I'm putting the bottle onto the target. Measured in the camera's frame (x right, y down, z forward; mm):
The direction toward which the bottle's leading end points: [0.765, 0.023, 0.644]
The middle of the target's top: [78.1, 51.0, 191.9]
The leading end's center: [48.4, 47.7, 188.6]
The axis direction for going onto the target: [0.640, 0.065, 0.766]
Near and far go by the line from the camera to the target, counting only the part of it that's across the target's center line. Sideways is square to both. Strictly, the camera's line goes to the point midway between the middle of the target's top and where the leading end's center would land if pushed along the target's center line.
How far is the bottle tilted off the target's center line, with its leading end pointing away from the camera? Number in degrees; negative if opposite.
-10

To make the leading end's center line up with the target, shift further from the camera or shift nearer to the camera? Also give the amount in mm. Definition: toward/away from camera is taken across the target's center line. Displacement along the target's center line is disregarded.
Nearer, 17.6 mm

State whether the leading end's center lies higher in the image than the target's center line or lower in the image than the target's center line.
Higher
